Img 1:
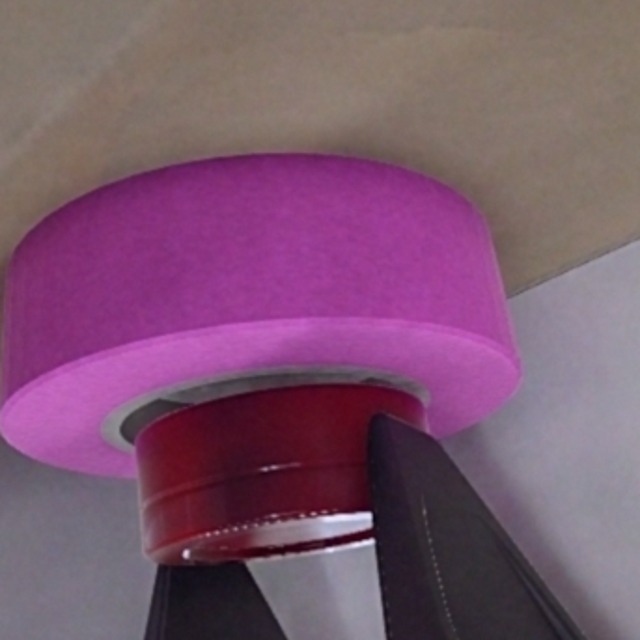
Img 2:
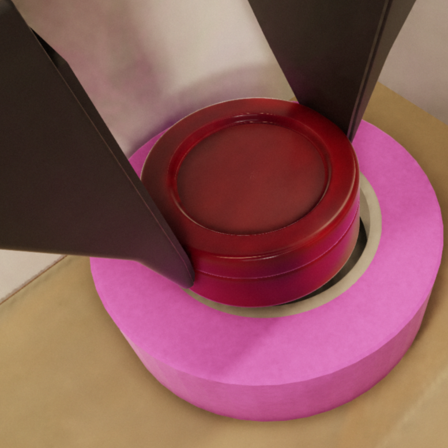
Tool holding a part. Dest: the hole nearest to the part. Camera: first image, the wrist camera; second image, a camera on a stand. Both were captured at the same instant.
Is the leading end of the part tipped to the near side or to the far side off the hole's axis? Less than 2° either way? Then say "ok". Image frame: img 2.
ok

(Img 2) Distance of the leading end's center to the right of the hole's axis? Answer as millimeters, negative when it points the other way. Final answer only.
-2.3

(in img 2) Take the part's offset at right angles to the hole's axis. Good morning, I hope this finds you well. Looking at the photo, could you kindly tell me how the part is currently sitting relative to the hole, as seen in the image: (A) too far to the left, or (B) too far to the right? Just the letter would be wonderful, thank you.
A

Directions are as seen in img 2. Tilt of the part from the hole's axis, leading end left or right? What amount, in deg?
1.0° right

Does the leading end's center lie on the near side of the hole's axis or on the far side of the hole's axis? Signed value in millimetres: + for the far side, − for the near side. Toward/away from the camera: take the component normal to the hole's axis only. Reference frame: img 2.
-2.0
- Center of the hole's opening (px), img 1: (268, 422)
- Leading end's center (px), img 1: (281, 429)
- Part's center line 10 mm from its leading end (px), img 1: (289, 494)
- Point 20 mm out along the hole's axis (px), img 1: (280, 553)
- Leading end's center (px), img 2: (260, 220)
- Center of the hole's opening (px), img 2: (270, 218)
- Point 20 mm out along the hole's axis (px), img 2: (262, 157)
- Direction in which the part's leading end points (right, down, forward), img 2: [-0.02, 0.54, 0.84]
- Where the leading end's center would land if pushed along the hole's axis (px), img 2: (261, 226)
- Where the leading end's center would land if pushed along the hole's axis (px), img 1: (280, 416)
